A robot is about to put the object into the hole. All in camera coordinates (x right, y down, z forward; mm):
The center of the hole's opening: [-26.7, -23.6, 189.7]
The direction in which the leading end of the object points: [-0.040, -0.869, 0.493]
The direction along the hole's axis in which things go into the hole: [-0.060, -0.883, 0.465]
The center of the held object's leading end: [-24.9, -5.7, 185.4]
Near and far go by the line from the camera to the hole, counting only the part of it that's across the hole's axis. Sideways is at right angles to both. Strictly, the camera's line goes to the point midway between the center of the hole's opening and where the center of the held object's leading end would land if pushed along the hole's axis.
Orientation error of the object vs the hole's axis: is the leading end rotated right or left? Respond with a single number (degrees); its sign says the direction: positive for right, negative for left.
1
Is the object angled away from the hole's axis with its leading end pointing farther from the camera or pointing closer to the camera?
Farther
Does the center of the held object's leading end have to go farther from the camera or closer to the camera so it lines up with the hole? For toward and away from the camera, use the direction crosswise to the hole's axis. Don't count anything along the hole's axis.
Closer
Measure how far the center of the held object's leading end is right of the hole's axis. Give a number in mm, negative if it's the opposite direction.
1.3
